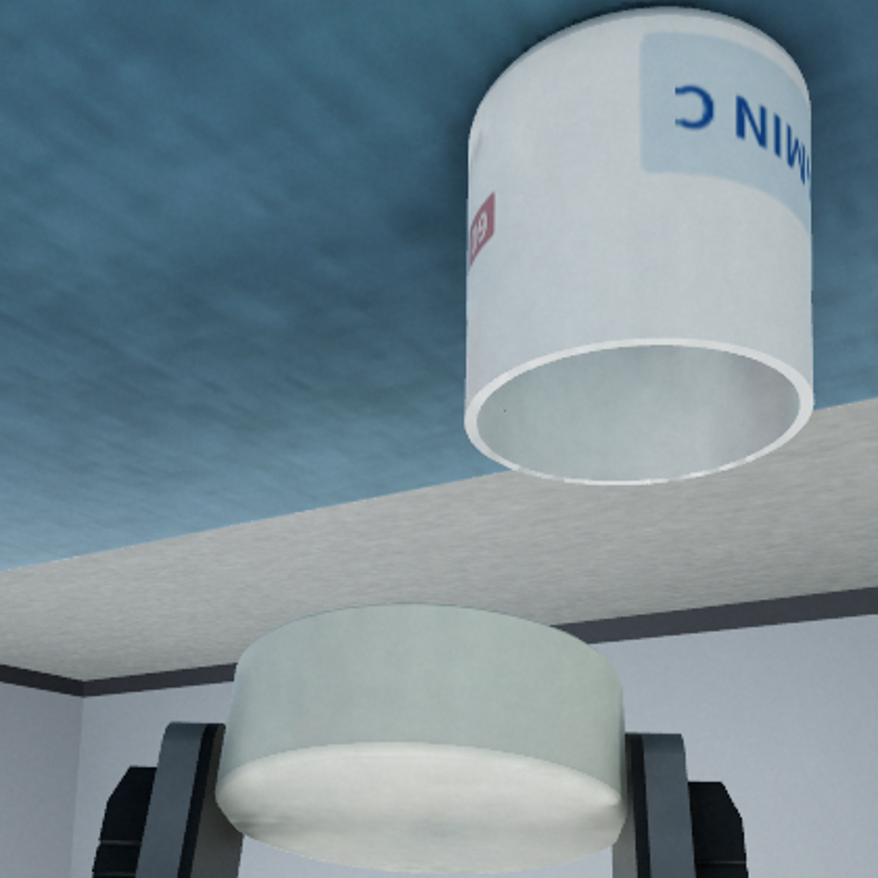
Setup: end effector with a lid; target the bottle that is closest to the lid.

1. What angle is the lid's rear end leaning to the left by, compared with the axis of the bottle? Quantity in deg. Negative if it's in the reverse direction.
0

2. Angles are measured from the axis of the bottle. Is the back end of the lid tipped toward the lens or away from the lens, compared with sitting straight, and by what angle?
Toward the lens, 14°

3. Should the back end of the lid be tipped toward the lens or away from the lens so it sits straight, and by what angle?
Away from the lens, 14°

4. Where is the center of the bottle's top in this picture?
(633, 423)

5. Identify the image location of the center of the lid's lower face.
(428, 693)

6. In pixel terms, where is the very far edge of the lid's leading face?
(441, 759)

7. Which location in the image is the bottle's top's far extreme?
(618, 485)

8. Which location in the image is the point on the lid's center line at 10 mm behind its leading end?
(424, 761)

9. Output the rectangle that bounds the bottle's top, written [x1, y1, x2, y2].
[464, 337, 814, 485]

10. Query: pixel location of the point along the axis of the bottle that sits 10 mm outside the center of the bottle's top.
(633, 490)

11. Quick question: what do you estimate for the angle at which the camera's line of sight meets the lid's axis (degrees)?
66°

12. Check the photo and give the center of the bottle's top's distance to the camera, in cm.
15.9 cm

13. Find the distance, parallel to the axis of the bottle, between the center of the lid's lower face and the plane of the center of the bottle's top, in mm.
40 mm

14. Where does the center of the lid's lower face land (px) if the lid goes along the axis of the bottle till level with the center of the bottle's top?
(436, 419)
